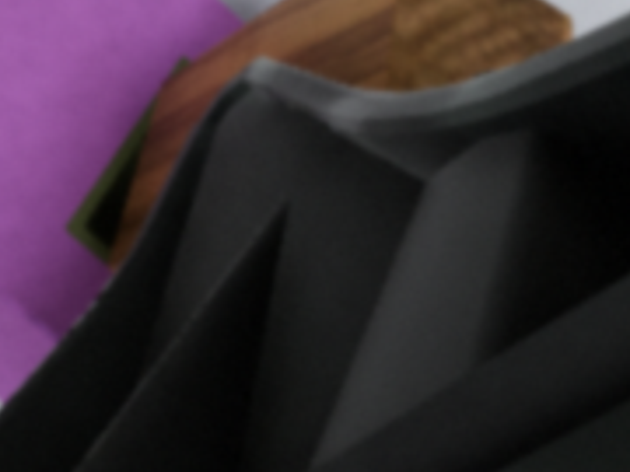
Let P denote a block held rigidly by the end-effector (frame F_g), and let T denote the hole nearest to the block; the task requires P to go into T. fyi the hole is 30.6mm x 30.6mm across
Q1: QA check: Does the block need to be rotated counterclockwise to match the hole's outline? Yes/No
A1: No
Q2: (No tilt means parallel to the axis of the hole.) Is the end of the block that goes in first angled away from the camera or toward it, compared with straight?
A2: away
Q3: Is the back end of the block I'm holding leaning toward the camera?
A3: Yes.
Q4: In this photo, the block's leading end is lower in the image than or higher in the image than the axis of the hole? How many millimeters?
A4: 0.1 mm lower
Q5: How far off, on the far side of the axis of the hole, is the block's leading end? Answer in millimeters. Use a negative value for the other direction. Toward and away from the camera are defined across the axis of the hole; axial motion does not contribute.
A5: 0.0
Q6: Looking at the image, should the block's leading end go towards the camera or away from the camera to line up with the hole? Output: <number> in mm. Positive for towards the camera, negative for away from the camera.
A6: 0.0
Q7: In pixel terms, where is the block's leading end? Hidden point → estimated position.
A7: (218, 204)
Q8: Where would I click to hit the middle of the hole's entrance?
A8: (213, 206)
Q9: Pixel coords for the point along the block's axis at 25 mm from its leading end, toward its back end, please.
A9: (317, 154)
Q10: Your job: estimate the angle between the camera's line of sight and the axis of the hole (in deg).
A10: 37
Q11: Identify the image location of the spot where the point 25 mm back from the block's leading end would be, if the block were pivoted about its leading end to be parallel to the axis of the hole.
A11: (322, 150)
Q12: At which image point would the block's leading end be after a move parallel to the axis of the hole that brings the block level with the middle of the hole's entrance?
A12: (213, 207)
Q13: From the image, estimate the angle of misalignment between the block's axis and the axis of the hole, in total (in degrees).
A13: 3
